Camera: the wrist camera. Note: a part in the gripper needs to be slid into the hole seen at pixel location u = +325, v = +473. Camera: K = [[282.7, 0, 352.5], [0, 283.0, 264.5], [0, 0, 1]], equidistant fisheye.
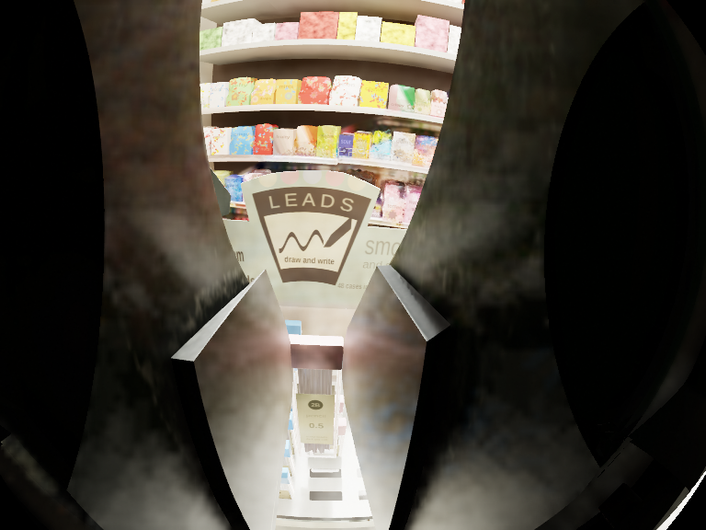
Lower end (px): x=317, y=453
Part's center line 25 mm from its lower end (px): x=316, y=426
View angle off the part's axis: 29°
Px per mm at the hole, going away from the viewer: 1.6
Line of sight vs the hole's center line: 17°
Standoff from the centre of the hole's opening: 25.5 mm
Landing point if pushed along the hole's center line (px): x=317, y=468
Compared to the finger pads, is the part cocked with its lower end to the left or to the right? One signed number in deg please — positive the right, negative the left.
0
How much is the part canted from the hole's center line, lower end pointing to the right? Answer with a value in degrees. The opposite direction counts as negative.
+1
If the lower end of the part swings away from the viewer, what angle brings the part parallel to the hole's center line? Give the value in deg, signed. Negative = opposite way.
+7
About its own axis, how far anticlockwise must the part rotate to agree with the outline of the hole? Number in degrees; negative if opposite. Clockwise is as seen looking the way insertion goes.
+1
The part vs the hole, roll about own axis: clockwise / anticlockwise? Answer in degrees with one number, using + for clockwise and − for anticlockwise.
+1
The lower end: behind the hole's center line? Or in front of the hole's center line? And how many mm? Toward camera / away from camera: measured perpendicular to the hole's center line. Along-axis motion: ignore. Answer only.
2.6 mm behind
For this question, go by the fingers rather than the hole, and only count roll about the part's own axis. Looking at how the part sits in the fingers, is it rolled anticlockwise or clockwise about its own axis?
Clockwise
